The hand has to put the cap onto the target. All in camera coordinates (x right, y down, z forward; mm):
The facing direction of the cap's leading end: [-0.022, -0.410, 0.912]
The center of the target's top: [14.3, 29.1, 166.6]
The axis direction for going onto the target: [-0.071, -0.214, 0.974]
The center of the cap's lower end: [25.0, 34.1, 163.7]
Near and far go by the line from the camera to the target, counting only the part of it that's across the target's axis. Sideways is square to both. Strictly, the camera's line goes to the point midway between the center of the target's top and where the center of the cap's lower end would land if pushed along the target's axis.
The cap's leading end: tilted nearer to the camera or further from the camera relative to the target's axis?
Nearer
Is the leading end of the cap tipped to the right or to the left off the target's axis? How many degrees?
7.4° right
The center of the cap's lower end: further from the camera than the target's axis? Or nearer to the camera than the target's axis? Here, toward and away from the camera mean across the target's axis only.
Further
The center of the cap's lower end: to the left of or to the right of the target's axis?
Right
